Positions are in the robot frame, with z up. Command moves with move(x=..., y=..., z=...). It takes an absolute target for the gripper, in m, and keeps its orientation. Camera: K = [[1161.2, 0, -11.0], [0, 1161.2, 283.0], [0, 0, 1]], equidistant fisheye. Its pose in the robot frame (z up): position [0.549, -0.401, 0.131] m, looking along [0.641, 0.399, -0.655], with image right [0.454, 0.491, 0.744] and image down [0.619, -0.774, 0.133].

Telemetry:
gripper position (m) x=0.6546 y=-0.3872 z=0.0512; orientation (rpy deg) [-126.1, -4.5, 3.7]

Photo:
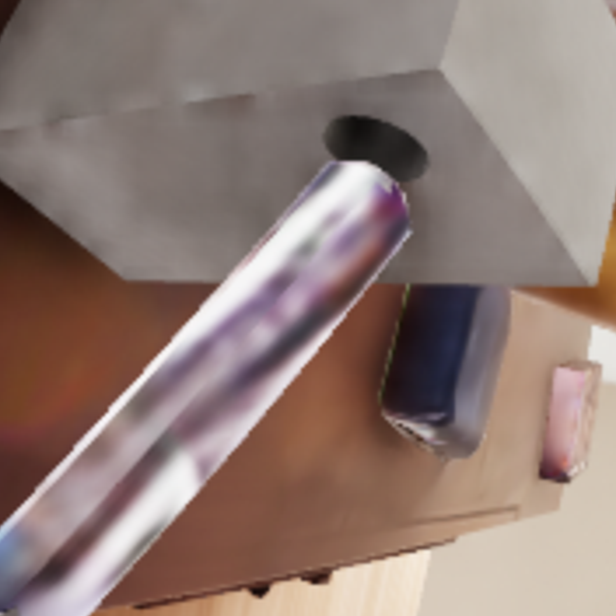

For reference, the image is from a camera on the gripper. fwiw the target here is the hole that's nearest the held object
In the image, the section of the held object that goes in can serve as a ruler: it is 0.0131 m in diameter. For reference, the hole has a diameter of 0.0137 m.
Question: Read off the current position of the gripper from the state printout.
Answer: x=0.6546 y=-0.3872 z=0.0512
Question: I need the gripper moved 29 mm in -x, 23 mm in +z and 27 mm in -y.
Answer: move(x=0.6256, y=-0.4142, z=0.0742)
